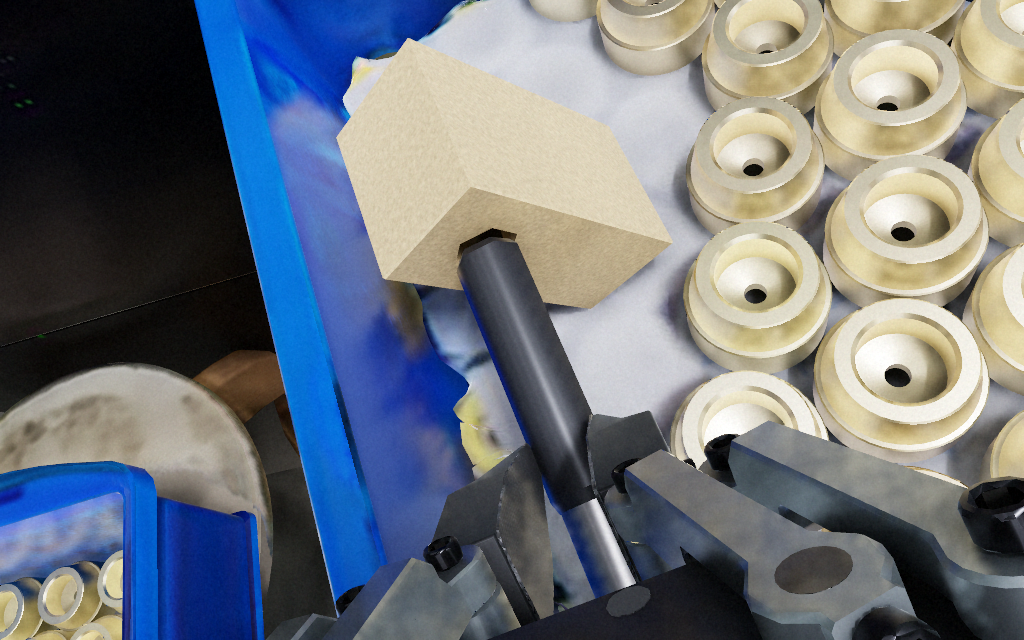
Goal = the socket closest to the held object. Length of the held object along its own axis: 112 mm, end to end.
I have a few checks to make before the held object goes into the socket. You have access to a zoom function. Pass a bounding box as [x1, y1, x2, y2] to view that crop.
[360, 220, 650, 510]
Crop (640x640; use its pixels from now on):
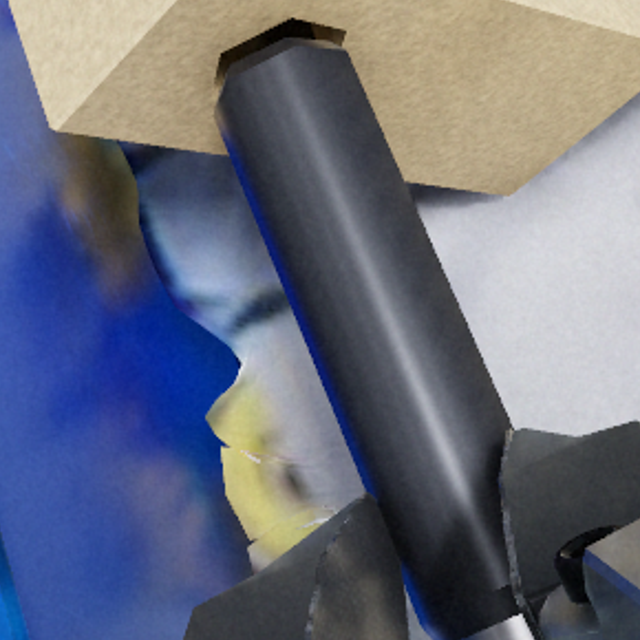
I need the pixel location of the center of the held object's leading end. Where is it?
[273, 67]
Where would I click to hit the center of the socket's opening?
[278, 65]
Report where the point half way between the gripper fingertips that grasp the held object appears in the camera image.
[452, 486]
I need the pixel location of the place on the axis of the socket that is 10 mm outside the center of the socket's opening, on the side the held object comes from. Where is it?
[307, 135]
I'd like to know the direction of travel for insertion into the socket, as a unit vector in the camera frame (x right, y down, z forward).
[-0.34, -0.83, 0.43]
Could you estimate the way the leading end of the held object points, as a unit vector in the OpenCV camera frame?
[-0.37, -0.88, 0.30]
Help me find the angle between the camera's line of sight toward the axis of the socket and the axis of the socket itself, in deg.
59
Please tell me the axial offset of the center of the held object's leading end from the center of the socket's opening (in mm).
1.2
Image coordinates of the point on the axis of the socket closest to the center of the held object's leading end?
[281, 73]
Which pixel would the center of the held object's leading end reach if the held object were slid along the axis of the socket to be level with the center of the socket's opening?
[269, 59]
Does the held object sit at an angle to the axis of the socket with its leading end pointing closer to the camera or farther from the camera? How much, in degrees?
8° closer
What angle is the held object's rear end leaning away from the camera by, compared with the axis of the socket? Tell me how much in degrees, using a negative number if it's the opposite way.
+8
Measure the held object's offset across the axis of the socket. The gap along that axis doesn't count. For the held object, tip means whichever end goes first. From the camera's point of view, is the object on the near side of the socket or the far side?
The near side.
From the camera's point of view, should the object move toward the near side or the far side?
Toward the far side.
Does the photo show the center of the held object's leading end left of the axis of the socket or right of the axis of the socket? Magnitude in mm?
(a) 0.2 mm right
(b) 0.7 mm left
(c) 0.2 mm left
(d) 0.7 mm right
b
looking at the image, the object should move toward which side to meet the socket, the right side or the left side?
the right side
